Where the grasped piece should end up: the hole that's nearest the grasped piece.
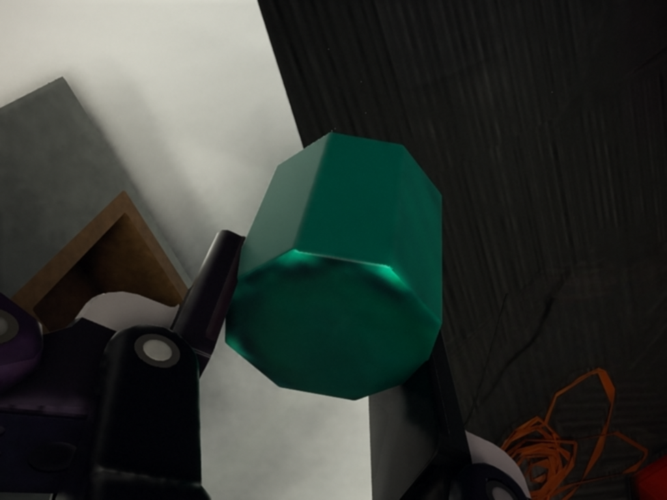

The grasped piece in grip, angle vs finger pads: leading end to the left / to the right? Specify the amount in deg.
left, 26°

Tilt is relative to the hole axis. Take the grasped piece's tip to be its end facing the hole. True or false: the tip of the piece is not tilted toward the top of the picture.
True

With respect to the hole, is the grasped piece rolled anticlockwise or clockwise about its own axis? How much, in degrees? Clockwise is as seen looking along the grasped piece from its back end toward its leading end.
anticlockwise, 7°

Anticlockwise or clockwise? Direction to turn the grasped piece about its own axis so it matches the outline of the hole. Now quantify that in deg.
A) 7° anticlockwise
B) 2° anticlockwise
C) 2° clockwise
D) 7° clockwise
D

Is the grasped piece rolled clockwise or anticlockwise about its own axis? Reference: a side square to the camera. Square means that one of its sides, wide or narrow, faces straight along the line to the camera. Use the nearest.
anticlockwise

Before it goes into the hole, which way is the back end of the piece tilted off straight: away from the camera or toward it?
The back end is tilted 12° toward the camera.

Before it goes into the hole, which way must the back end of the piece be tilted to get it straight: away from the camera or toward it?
The back end must be tilted 12° away from the camera.
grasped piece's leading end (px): [275, 295]
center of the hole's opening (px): [131, 319]
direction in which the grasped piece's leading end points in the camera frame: [-0.78, 0.40, 0.49]
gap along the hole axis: 38 mm
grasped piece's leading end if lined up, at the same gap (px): [269, 279]
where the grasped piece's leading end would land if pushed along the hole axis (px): [136, 334]
